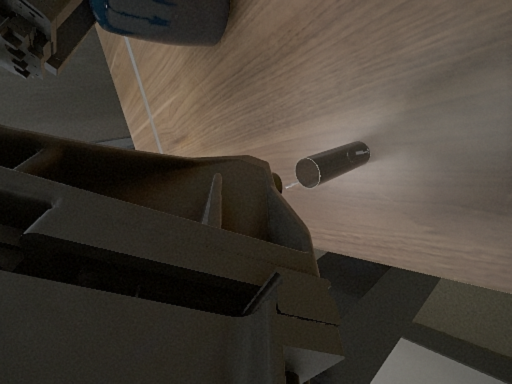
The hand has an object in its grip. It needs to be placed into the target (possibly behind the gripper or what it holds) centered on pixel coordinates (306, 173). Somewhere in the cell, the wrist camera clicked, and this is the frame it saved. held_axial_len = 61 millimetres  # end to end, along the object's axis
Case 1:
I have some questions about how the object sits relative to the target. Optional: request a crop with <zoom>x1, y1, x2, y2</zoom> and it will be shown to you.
<zoom>240, 120, 340, 220</zoom>
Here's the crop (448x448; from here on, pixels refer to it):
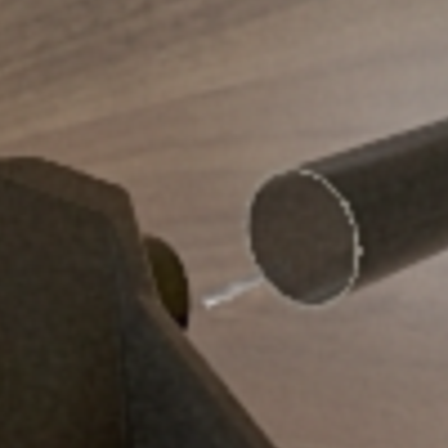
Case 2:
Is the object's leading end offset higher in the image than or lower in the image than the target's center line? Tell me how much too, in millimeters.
Lower, 0.3 mm
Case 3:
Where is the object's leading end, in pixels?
(147, 300)
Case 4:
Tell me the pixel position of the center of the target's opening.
(298, 239)
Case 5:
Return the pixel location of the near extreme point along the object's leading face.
(191, 284)
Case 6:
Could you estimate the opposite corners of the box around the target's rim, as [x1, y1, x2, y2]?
[247, 172, 354, 305]
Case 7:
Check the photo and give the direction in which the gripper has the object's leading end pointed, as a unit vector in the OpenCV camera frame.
[0.80, -0.05, 0.59]
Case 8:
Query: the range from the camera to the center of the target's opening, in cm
14.6 cm
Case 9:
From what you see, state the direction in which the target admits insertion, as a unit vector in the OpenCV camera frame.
[0.77, -0.29, 0.57]
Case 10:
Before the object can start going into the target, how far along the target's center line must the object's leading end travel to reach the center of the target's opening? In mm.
25.8 mm
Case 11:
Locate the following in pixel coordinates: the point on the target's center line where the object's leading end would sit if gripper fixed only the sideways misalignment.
(155, 294)
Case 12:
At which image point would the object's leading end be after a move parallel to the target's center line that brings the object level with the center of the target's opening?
(289, 245)
